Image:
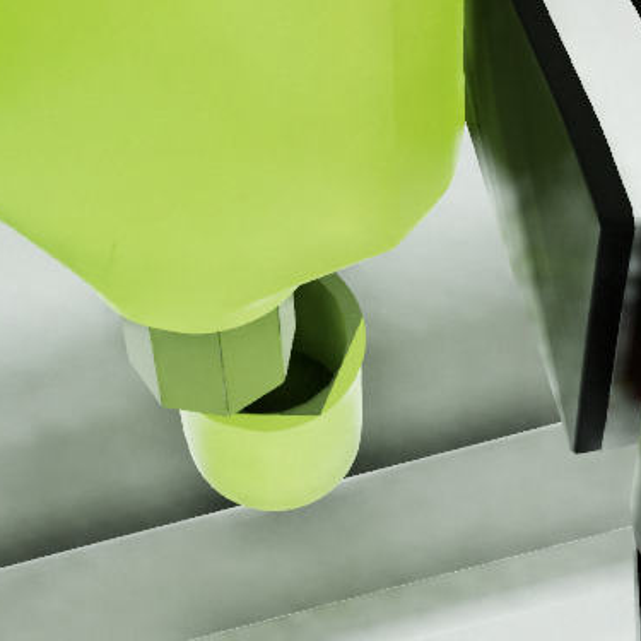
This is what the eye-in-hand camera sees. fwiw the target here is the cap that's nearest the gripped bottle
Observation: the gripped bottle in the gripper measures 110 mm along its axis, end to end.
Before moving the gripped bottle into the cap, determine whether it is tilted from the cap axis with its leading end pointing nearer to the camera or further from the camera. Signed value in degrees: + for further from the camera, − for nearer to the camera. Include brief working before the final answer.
Leading end at [212, 342]
30 mm back along its center line: [180, 90]
If it were straight, that would be at [177, 114]
The difference has a component of 24.6 px further from the camera
At about 10.35 px/mm, that's 24.6 / 10.35 = 2.4 mm
Its rear end leans asin(2.4 / 30) = 5° that way, so its leading end points nearer to the camera
Answer: -5

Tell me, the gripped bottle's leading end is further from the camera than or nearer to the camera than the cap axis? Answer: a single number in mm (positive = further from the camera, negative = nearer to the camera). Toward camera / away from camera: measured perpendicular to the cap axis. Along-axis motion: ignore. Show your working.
Leading end at [212, 342], cap at [263, 334]
Gap along the axis ≈ 13.4 mm
Pushed straight in, it lands at [225, 424]
Its miss has a component of 83.6 px nearer to the camera
Scale that way ≈ 9.87 px/mm
Offset = 83.6 / 9.87 = 8.5 mm
Answer: -8.5

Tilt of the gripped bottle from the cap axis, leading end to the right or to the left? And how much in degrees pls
Left, 1 degree

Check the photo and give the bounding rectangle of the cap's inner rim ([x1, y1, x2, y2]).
[179, 262, 347, 414]

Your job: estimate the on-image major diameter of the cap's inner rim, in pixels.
168 px

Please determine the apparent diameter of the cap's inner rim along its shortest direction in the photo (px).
151 px

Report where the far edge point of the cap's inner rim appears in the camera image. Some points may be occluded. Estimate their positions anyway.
[252, 262]

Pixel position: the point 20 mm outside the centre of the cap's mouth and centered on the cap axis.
[248, 206]

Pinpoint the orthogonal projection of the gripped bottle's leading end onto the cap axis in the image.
[253, 251]
